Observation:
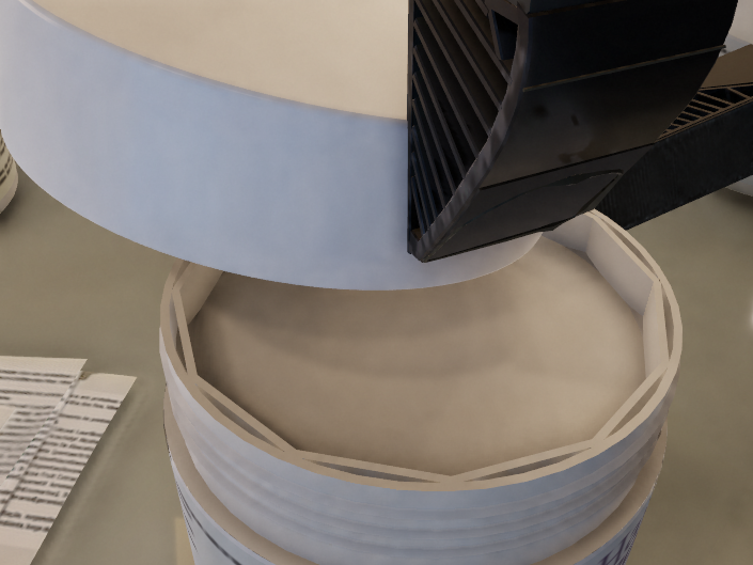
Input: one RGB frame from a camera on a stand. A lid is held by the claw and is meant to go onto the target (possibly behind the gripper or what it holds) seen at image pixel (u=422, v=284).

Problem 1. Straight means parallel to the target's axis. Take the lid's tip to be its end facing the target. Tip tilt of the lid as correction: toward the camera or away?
As correction, the tip should be tilted 5.2° away from the camera.
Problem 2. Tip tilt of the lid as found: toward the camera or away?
As found, the tip is tilted 5.2° toward the camera.
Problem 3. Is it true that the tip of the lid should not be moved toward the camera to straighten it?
Yes
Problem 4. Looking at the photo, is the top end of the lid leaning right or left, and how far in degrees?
Right, 11.8°
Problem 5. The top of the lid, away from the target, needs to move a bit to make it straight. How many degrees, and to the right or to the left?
11.8° to the left
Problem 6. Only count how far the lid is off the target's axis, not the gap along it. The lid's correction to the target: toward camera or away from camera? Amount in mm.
Toward camera, 22.6 mm.
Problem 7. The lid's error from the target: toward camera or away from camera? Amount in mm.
Away from camera, 22.6 mm.
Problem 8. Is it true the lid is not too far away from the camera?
No
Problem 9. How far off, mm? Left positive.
24.1 mm
